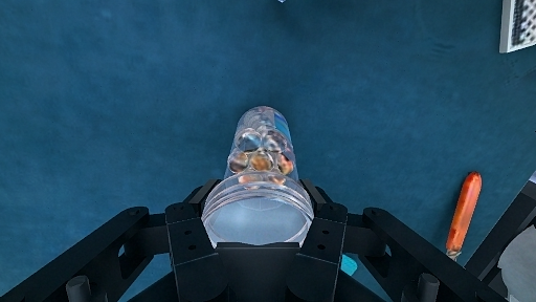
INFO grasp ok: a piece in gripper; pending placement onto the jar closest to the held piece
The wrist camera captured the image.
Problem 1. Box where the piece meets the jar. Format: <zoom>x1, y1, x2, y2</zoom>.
<zoom>170, 120, 350, 300</zoom>
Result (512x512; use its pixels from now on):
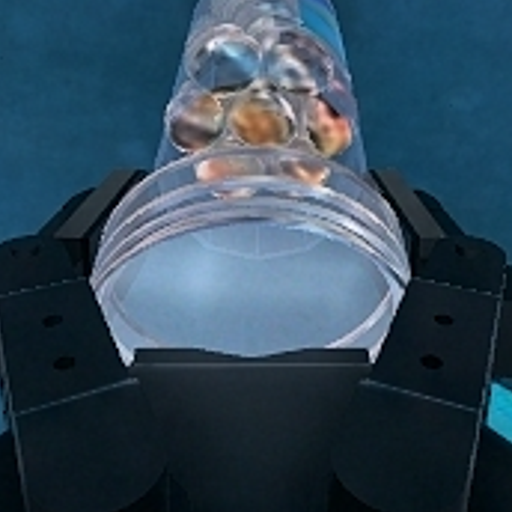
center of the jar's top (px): (261, 171)
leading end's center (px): (253, 266)
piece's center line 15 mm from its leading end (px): (254, 334)
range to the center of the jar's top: 15.5 cm
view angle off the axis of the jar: 29°
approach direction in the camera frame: [-0.04, -0.37, 0.93]
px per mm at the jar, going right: 4.4
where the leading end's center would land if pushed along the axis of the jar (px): (252, 174)
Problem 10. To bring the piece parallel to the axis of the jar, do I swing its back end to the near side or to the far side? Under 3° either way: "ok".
near side
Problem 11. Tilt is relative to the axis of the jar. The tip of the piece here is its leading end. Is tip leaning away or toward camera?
toward
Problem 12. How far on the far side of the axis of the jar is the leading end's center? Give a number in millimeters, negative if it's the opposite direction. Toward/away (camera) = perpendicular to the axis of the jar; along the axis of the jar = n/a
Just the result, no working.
0.7
